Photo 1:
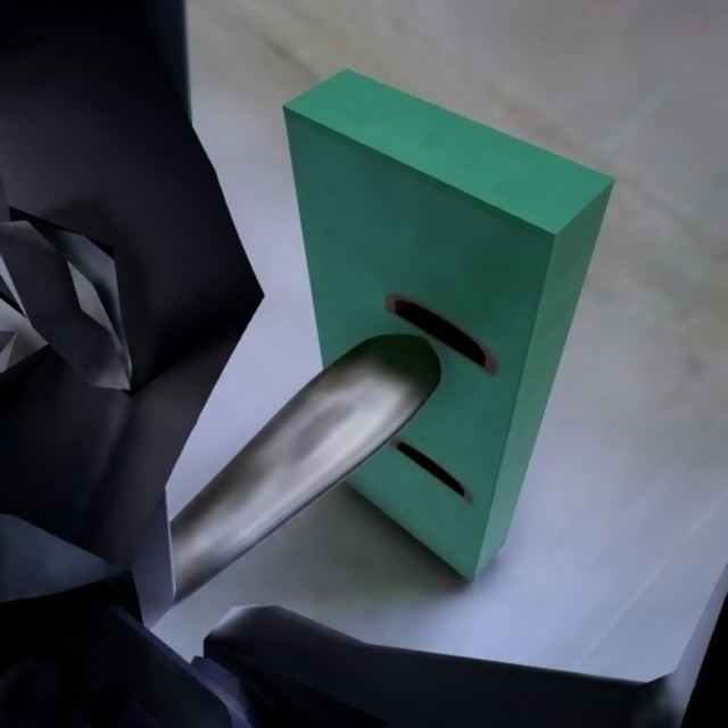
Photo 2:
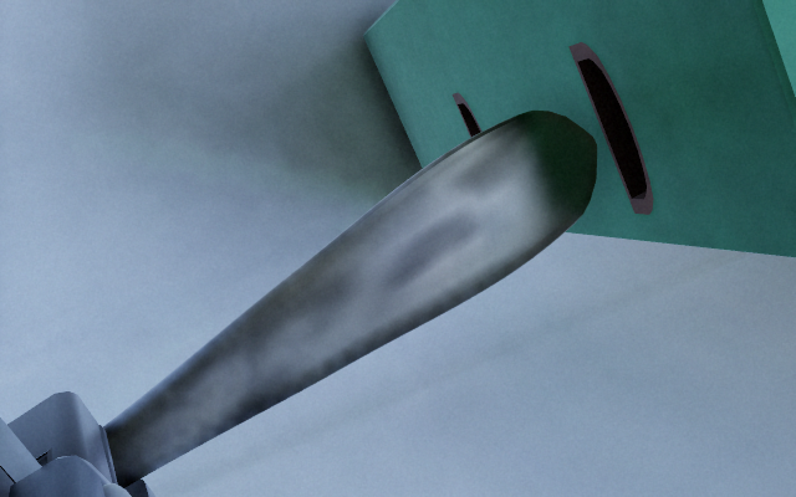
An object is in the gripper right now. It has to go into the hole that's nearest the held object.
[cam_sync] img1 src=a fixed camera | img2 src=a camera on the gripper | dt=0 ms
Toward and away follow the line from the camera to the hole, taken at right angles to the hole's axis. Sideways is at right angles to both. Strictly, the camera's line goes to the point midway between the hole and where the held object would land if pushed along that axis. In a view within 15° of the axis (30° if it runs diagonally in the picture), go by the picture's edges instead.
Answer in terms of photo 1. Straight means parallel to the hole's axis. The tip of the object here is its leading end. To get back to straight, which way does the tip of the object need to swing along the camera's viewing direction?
Toward the camera
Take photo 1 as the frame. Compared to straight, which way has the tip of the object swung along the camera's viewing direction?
Away from the camera
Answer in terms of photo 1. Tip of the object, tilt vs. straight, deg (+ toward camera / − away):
-9°
